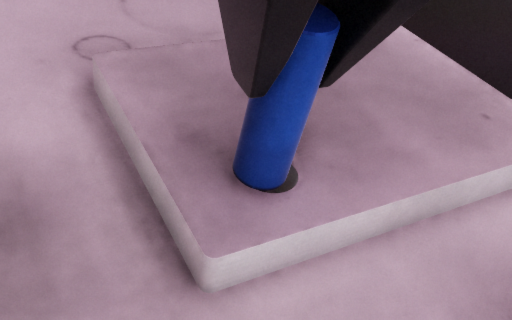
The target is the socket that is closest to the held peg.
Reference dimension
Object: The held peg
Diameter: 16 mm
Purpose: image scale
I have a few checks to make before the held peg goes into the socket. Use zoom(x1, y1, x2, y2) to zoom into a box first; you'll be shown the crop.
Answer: zoom(120, 0, 390, 270)
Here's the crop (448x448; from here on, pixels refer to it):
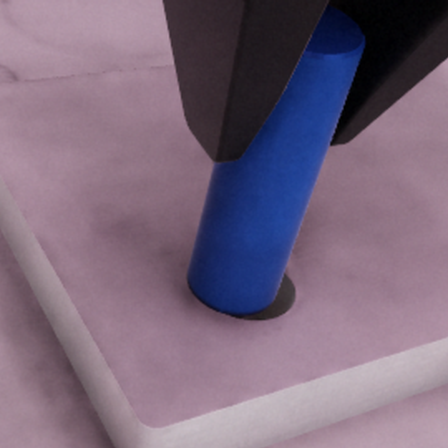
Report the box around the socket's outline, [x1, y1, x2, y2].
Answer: [199, 256, 294, 319]
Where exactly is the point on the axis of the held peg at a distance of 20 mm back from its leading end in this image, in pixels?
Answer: (257, 195)
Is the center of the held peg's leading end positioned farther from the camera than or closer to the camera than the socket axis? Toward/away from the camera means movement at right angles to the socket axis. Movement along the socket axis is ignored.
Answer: Closer
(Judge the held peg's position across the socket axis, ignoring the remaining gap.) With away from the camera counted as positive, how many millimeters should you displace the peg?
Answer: 2.8 mm
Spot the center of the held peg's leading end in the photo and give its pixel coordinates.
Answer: (231, 283)
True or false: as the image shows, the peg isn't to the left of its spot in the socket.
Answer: False
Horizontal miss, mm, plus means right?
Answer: -2.9 mm
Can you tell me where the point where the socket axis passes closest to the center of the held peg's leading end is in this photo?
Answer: (249, 277)
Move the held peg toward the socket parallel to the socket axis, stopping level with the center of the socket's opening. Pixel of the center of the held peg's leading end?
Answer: (229, 293)
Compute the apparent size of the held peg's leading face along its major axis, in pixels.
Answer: 92
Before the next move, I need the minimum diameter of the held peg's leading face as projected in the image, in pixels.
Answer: 63
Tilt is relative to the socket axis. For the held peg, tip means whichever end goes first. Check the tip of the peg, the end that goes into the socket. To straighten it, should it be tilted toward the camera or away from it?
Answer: Toward the camera
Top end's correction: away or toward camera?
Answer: away
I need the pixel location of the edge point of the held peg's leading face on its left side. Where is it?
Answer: (186, 272)
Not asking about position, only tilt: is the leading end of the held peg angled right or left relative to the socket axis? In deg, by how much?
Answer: 4° left
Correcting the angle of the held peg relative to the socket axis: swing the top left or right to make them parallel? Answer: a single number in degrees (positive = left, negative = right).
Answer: 4
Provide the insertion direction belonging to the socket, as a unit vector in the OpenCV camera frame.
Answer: [-0.14, 0.77, 0.62]
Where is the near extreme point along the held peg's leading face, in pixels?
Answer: (224, 316)
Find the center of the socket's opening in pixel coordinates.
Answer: (247, 286)
